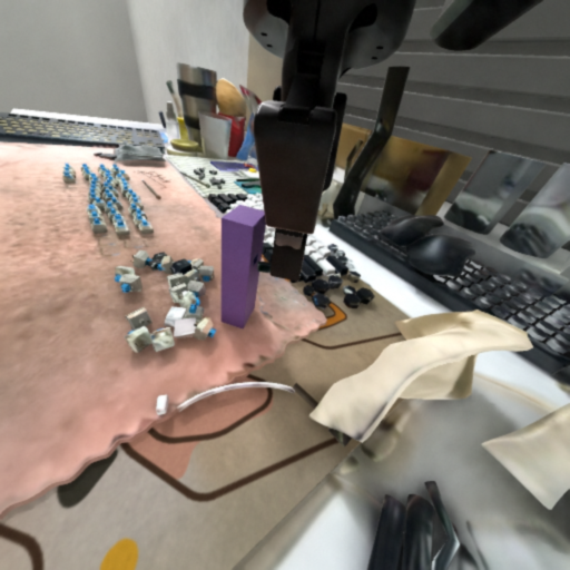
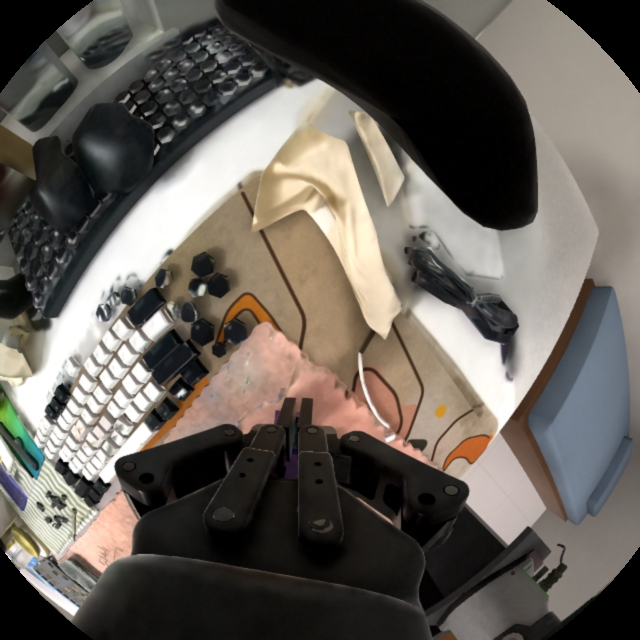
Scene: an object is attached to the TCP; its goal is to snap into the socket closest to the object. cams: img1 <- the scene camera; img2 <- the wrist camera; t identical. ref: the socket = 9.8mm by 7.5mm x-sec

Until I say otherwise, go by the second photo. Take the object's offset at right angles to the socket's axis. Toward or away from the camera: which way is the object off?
Away from the camera
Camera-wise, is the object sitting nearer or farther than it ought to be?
farther
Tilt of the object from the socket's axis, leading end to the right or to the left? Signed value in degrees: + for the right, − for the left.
+1
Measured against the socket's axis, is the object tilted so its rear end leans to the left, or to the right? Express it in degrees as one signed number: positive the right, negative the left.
-1
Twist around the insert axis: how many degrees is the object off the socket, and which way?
10°, clockwise
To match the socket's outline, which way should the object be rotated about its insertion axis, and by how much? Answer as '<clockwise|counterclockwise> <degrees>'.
counterclockwise 10
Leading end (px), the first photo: (256, 265)
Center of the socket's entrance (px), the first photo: (255, 259)
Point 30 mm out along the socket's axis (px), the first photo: (293, 270)
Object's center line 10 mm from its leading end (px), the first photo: (269, 267)
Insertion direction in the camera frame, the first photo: [-0.95, -0.29, 0.08]
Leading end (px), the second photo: (298, 446)
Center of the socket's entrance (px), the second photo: (298, 451)
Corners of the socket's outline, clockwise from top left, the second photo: (290, 448), (305, 449), (306, 455), (290, 454)
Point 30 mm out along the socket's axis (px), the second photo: (302, 408)
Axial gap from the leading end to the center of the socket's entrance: 1.6 mm
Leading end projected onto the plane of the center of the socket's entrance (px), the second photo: (298, 448)
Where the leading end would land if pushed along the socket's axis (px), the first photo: (255, 264)
